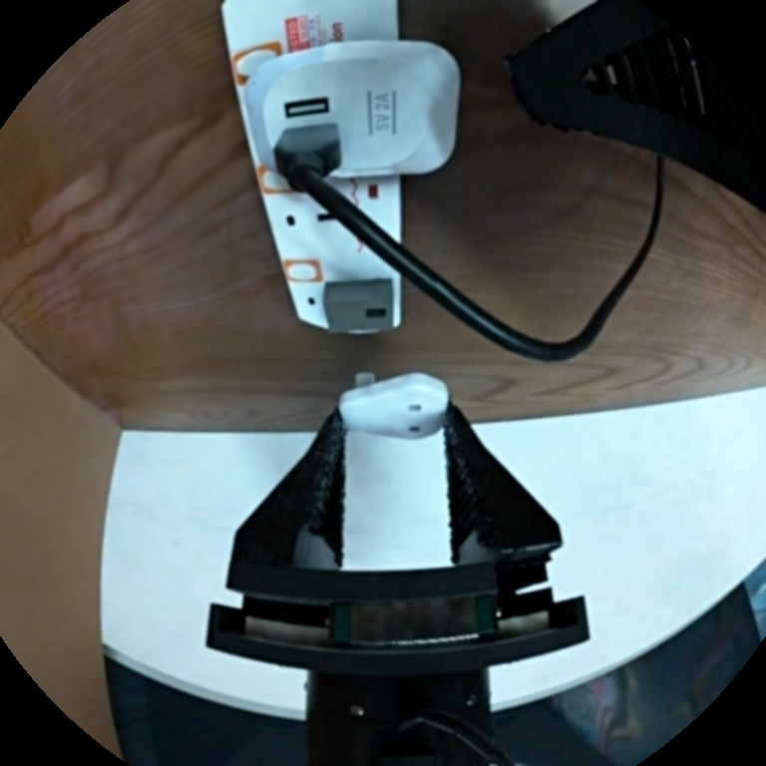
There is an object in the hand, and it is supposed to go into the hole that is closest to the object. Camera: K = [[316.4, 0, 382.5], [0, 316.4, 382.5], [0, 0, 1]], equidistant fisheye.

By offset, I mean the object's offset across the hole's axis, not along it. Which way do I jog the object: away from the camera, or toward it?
toward
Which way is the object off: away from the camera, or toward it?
away
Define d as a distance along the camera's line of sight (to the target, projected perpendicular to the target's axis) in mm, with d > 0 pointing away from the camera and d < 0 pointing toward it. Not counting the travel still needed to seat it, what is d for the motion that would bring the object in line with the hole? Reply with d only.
-7.2
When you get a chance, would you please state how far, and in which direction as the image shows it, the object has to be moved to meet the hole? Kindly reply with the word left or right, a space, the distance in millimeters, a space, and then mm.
right 5.5 mm
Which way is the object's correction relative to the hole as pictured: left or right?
Right
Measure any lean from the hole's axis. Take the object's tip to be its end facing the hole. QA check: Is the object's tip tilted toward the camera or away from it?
The tip is tilted 3° away from the camera.
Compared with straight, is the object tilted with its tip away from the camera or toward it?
It's tilted with its tip away from the camera.
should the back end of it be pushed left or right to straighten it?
right
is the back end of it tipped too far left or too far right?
left
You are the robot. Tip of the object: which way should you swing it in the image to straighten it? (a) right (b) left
b
